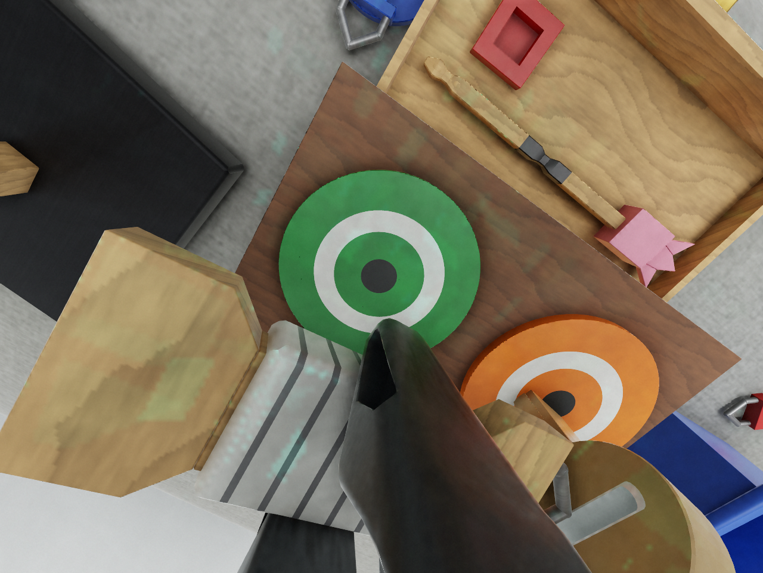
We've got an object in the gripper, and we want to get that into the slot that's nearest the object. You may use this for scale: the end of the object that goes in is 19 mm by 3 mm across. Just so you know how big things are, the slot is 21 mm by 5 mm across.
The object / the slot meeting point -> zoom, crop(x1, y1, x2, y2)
crop(470, 353, 690, 573)
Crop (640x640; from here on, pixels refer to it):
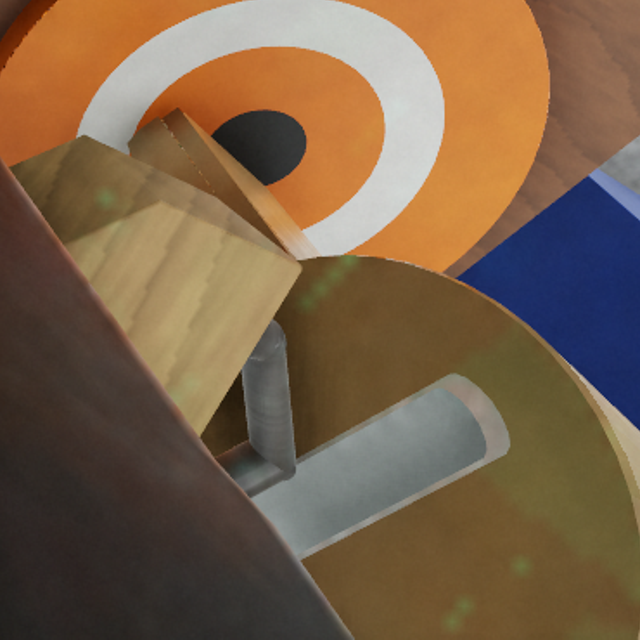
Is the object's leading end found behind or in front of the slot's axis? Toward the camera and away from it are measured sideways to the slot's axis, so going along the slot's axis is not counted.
Behind
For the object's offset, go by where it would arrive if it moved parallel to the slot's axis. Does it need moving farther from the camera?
No.
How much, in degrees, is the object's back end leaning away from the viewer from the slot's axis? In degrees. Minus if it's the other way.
-4
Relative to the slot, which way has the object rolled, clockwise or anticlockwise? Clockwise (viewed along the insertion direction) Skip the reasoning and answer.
Anticlockwise
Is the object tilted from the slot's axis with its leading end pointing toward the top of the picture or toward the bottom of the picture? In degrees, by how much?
13 deg up
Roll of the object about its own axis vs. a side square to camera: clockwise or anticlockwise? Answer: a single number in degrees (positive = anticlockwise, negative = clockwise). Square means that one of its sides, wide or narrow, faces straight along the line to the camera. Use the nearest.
-29
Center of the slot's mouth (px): (343, 483)
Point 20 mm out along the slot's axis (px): (176, 348)
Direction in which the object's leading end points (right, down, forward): [0.82, 0.45, 0.35]
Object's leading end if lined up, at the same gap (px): (325, 469)
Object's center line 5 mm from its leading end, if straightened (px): (245, 428)
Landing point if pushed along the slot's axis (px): (303, 474)
